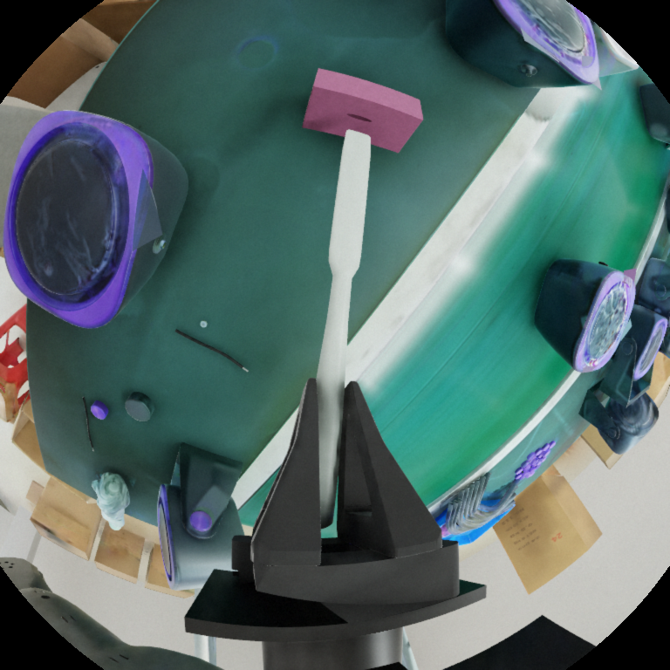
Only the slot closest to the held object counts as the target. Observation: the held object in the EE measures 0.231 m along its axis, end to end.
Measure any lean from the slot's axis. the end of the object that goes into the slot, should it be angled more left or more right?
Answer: left

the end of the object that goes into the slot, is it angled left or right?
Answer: right

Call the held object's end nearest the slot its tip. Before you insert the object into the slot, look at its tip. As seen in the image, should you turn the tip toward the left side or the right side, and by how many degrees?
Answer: The left side, 1.6 degrees

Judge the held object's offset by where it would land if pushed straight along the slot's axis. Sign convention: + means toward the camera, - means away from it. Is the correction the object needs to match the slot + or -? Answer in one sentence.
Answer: The correction is -.

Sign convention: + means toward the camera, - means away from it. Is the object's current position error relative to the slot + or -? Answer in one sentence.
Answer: The error is +.

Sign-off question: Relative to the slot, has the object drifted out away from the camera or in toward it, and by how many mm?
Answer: In toward the camera, 3.1 mm

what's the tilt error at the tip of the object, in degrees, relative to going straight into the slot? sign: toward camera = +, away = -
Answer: +1.7°

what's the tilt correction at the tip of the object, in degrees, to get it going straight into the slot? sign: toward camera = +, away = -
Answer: -1.7°
